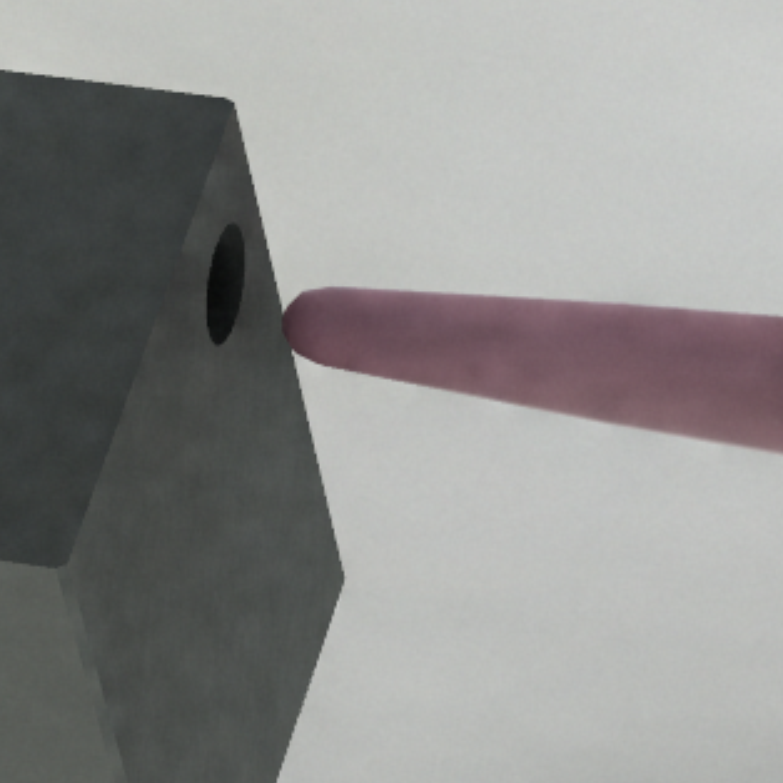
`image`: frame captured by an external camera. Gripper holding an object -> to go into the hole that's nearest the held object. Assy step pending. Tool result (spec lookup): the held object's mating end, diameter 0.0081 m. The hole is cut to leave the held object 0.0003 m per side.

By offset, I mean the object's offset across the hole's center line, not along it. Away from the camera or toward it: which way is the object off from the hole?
away
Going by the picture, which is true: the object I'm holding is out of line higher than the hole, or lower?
lower
